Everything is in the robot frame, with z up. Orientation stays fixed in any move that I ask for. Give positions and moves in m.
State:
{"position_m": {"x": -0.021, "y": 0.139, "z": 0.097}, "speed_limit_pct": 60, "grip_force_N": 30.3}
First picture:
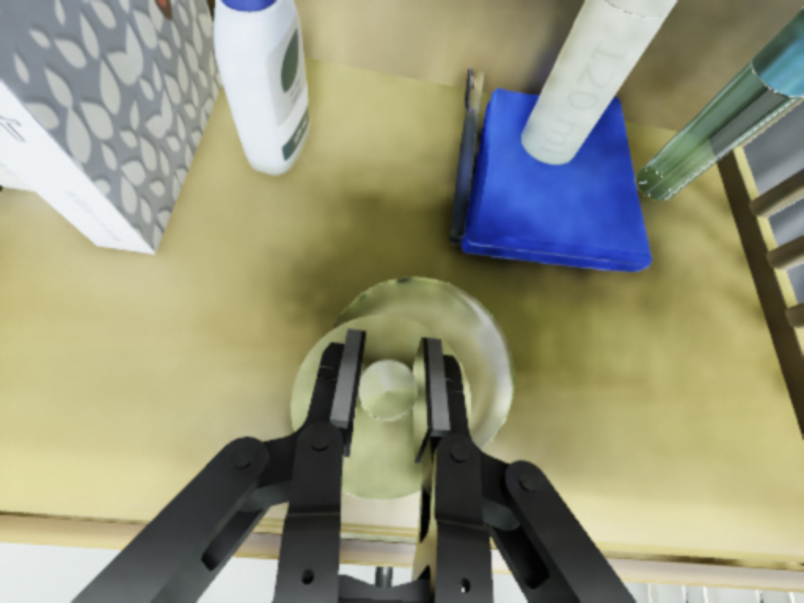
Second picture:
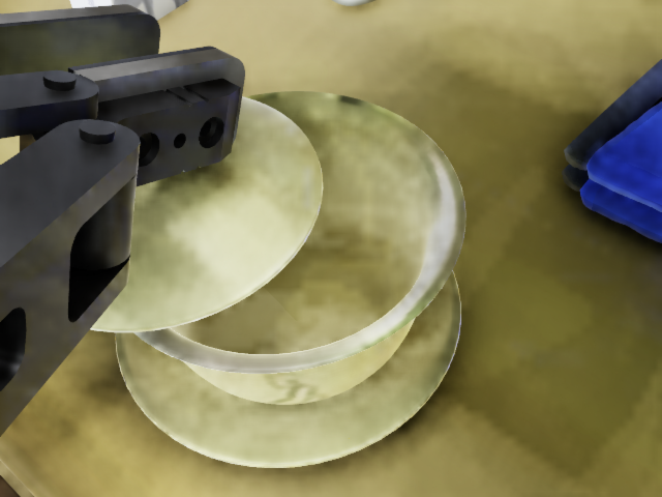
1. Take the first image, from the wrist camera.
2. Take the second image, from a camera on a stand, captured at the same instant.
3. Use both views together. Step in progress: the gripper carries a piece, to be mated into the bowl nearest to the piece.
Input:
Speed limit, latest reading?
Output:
60%
